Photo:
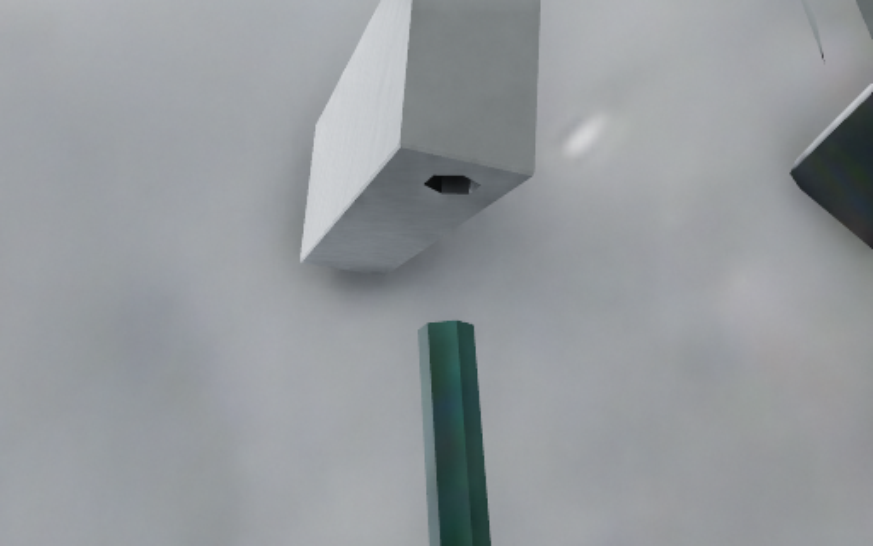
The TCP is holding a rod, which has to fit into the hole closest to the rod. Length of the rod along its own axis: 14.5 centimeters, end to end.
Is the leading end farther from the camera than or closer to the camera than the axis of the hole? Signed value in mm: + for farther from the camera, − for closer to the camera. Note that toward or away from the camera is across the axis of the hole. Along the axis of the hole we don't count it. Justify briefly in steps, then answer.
Leading end at [445, 327], hole at [451, 184]
Gap along the axis ≈ 21.2 mm
Pushed straight in, it lands at [454, 185]
Its miss has a component of 0.9 px farther from the camera
Scale that way ≈ 2.45 px/mm
Offset = 0.9 / 2.45 = 0.4 mm
=> 0.4
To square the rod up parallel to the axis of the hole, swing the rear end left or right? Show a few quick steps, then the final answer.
Leading end at [445, 327]
20 mm back along its center line: [455, 474]
If it were straight, that would be at [436, 474]
The difference has a component of 19.1 px right
At about 7.5 px/mm, that's 19.1 / 7.5 = 2.5 mm
Its rear end leans asin(2.5 / 20) = 7° that way, so its leading end points left
=> Left
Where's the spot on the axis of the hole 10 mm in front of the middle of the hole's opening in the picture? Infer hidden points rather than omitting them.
[447, 249]
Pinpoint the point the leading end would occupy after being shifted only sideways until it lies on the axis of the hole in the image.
[442, 326]
